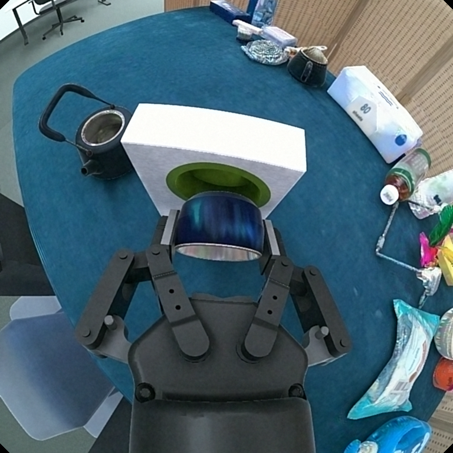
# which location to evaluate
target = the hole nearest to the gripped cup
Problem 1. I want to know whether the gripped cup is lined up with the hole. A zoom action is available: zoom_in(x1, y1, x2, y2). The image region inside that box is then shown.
zoom_in(160, 130, 320, 290)
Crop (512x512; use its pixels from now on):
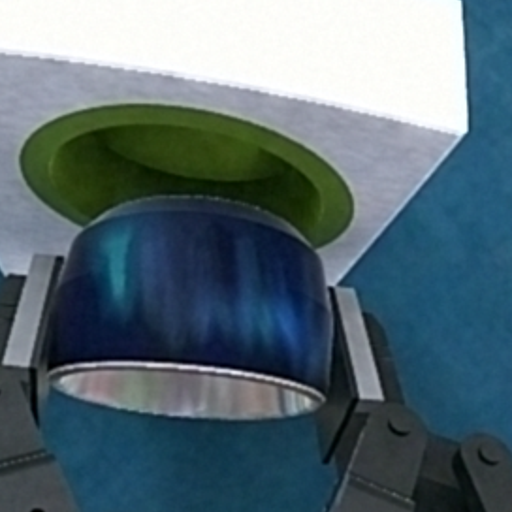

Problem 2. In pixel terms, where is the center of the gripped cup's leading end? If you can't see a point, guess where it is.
(198, 241)

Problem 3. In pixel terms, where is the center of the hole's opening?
(184, 198)

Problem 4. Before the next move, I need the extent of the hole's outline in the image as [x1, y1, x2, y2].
[48, 124, 323, 251]

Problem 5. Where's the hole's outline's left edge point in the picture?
(49, 177)

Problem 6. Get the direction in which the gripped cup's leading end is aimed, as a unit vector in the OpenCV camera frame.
[0.08, -0.95, 0.29]

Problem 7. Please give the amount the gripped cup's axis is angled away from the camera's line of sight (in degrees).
67.7

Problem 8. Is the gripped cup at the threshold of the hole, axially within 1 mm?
No

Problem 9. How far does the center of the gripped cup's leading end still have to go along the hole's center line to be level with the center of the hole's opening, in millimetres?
8.8 mm

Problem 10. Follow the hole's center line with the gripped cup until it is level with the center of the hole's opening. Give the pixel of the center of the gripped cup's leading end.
(204, 207)

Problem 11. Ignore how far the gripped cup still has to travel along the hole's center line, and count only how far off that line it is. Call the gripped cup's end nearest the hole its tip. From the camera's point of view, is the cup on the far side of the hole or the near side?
The far side

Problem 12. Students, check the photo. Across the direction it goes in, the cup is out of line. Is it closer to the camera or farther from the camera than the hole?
Farther

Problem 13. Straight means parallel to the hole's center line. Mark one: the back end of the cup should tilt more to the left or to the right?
left

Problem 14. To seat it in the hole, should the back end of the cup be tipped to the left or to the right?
left
